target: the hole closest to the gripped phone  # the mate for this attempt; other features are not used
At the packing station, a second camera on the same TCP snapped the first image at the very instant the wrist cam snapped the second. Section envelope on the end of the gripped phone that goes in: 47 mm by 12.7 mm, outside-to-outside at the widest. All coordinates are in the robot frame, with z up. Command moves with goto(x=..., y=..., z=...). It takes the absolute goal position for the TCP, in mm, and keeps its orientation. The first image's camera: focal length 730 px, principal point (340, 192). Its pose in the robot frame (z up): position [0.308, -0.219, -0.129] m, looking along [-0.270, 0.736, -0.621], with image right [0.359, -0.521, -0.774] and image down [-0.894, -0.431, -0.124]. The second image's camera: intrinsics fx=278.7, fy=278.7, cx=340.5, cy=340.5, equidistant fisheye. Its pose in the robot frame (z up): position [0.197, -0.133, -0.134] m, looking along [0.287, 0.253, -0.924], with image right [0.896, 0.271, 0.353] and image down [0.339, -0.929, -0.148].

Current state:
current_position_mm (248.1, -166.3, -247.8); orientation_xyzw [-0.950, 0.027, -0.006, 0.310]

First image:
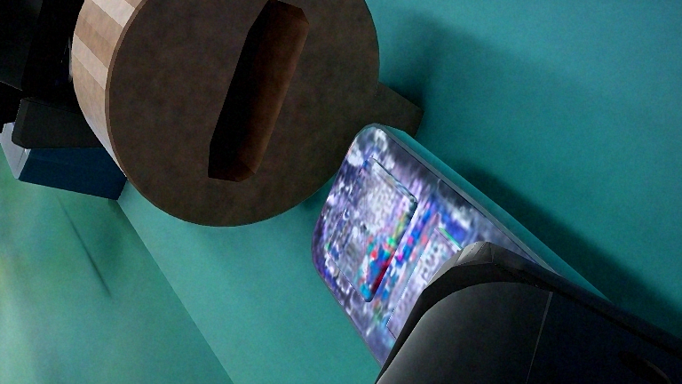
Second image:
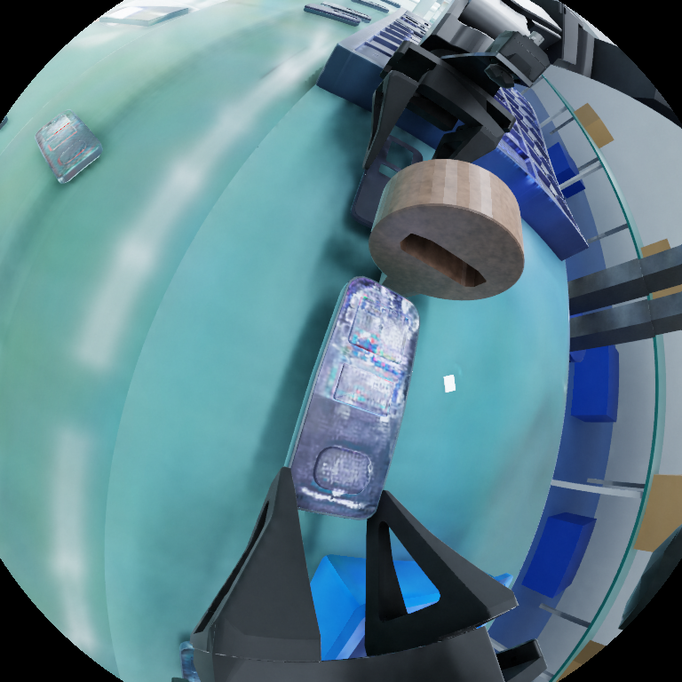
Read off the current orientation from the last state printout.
[-0.950, 0.027, -0.006, 0.310]
